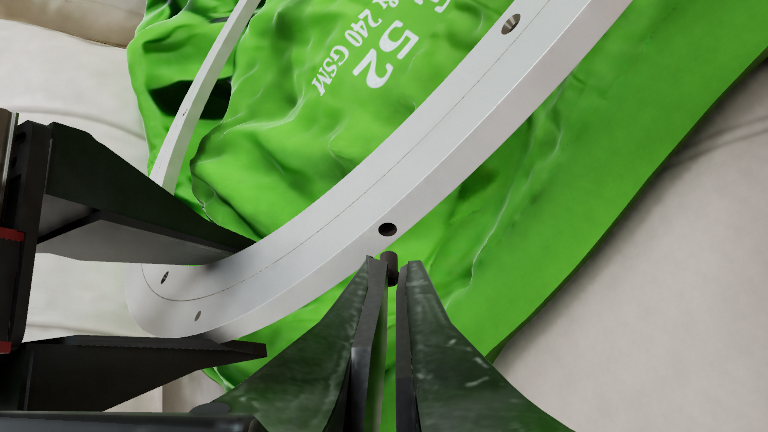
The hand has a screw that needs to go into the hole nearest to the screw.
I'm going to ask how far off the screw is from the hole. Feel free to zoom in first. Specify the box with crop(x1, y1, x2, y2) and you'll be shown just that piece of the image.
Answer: crop(350, 210, 450, 310)
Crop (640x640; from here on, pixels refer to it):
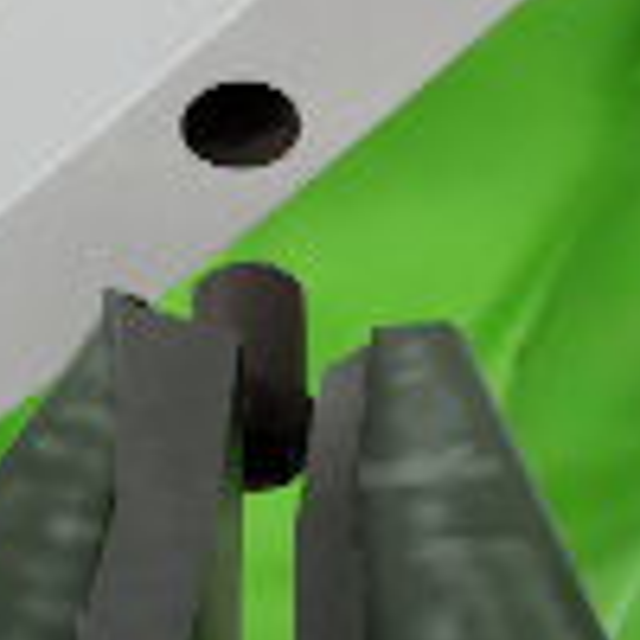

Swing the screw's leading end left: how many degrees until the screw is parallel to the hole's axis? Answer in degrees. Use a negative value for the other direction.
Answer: 0.7

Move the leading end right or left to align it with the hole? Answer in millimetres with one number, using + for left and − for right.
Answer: 0.0

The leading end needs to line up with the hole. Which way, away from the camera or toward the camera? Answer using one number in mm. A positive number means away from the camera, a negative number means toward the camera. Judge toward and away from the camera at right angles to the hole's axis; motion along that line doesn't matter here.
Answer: -0.6
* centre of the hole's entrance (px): [241, 125]
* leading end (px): [247, 301]
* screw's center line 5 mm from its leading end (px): [249, 409]
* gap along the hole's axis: 8.5 mm
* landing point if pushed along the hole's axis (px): [241, 137]
